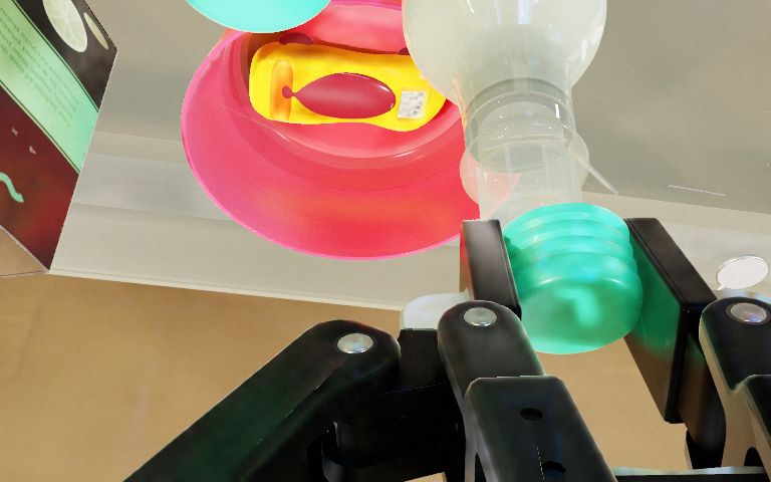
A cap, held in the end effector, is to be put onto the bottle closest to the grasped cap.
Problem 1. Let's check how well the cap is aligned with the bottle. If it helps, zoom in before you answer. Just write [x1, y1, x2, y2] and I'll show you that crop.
[470, 90, 750, 370]
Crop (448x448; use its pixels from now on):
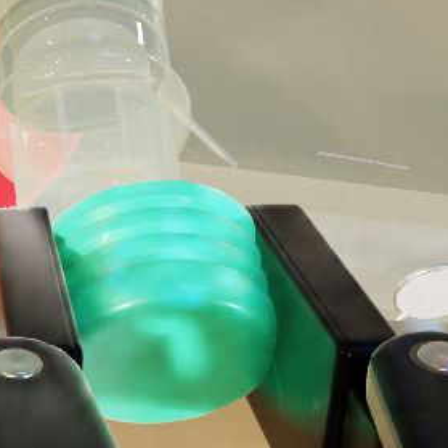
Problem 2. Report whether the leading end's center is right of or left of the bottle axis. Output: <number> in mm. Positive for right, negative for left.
5
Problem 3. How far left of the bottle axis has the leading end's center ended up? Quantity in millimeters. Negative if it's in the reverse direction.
-5
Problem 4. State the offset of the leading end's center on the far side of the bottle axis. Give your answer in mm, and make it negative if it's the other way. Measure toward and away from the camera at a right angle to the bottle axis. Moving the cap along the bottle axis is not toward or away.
4
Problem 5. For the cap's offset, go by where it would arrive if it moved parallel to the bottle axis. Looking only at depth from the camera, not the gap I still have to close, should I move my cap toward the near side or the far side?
Toward the near side.
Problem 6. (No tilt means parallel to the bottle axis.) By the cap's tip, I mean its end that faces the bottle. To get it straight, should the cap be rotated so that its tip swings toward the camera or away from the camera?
Away from the camera
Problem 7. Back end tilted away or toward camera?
away
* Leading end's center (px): [144, 248]
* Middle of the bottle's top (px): [100, 218]
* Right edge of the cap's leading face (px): [257, 231]
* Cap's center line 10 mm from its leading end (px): [156, 317]
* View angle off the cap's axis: 52°
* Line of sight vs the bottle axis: 48°
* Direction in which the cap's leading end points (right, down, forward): [-0.01, -0.78, 0.63]
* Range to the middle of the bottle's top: 16.8 cm
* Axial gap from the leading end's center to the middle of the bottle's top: 2 mm
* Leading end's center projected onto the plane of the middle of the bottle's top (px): [142, 233]
